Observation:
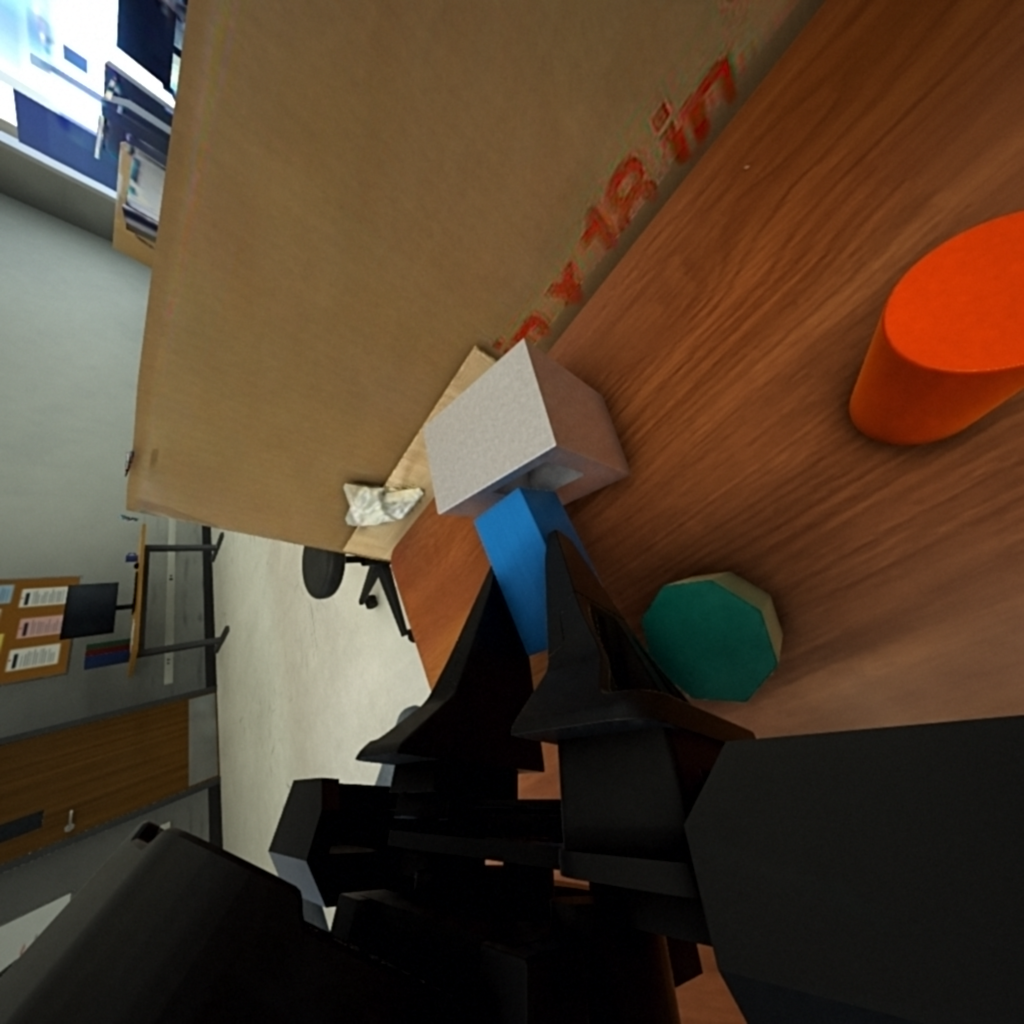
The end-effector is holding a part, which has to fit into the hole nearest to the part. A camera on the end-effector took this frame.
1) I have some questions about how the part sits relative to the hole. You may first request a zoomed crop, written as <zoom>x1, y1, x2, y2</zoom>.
<zoom>420, 410, 650, 640</zoom>
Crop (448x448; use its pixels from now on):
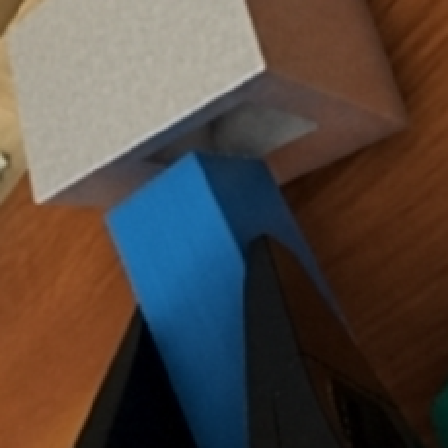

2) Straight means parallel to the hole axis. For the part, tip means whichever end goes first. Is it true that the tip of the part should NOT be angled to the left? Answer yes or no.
yes

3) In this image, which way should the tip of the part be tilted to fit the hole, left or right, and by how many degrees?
Right, 10 degrees

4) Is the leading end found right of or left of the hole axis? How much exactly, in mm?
12.9 mm left

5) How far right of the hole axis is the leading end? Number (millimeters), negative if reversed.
-12.9

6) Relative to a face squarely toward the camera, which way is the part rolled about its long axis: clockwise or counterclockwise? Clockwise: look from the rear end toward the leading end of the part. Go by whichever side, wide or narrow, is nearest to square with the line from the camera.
Counterclockwise

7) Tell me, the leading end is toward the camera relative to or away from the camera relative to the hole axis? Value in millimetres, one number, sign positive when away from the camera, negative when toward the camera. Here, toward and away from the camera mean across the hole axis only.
5.8

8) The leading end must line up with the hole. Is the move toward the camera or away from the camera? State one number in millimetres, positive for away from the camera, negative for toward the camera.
-5.8

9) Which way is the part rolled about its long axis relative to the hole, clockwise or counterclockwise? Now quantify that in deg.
2 deg clockwise
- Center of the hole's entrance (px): [233, 142]
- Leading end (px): [185, 185]
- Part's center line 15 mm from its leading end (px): [212, 243]
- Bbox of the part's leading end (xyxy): [102, 148, 264, 215]
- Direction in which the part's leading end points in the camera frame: [-0.39, -0.87, 0.30]
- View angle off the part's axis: 72 deg
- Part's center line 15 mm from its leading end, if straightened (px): [201, 247]
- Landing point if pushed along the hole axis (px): [180, 165]
